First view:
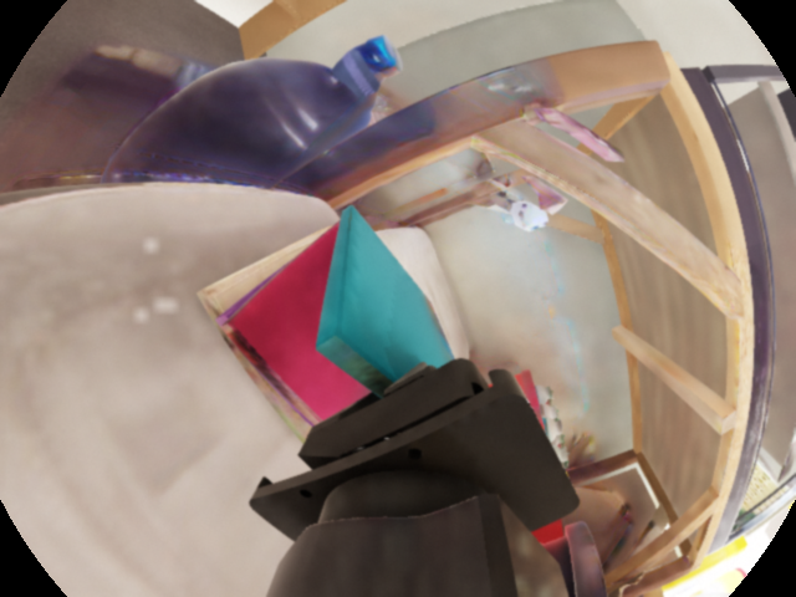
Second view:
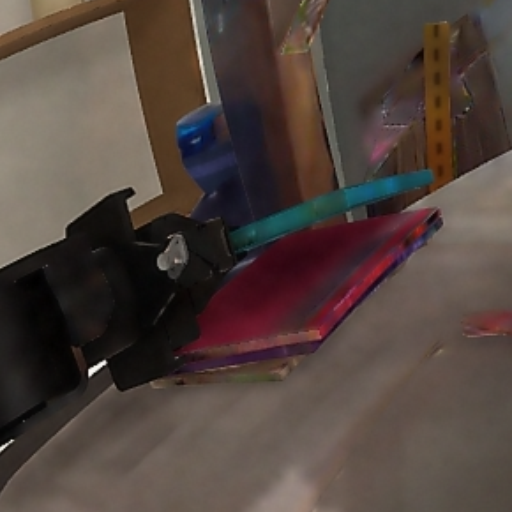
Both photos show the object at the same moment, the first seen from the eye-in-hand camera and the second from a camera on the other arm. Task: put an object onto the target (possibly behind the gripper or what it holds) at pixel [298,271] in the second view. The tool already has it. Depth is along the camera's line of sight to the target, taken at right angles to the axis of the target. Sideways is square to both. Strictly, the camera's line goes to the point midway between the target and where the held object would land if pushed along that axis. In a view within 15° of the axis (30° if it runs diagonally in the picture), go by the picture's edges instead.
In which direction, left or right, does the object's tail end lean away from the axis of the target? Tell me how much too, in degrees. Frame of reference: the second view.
left, 1°

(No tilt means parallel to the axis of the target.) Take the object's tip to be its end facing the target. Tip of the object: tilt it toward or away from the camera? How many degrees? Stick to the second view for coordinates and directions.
Away, 15°

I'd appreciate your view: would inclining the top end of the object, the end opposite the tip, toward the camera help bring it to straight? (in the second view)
Yes

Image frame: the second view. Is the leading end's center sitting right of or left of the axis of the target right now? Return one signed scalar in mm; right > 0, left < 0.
4

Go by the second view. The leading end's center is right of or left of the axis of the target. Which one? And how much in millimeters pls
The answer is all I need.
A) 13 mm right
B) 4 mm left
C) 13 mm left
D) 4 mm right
D

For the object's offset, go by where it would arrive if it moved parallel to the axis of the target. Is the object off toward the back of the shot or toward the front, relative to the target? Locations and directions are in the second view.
Toward the front

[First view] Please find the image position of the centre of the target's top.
(359, 319)

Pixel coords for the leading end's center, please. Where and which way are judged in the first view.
(398, 318)

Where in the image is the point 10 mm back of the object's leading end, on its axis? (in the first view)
(408, 312)

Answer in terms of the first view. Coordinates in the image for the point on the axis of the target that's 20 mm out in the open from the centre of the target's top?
(380, 312)

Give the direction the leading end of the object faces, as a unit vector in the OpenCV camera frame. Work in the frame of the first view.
[-0.82, 0.53, 0.20]

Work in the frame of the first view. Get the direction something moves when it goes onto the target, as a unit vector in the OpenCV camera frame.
[-0.89, 0.31, 0.32]

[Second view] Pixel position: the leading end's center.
(293, 231)

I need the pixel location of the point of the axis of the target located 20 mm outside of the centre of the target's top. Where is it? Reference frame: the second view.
(291, 246)

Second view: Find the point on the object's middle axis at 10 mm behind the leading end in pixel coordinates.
(289, 218)

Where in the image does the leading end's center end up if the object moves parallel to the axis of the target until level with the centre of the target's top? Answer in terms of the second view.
(304, 272)

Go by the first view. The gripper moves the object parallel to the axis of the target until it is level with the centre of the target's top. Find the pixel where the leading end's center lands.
(362, 330)
